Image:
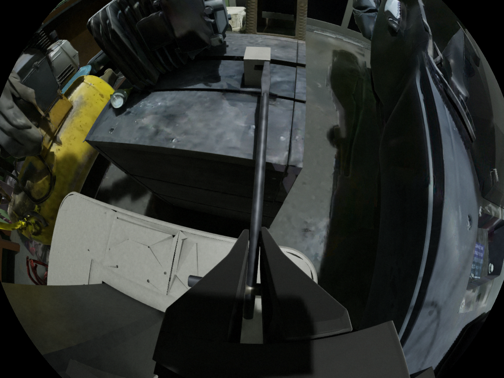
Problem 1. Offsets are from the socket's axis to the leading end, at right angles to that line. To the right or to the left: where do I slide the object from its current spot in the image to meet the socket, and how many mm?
To the left, 7 mm

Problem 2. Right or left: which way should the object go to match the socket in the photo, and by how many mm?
Left, 7 mm

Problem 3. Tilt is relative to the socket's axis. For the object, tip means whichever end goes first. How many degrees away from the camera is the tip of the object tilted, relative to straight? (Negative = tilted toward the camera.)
-7°

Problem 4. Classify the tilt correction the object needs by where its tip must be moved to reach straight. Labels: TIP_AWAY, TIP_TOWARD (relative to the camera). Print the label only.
TIP_AWAY

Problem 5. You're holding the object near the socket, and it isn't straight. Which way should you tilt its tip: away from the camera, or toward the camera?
away

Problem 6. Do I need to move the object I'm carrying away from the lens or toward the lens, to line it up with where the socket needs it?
I need to move it away from the lens.

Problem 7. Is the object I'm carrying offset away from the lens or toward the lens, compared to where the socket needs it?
It's offset toward the lens.
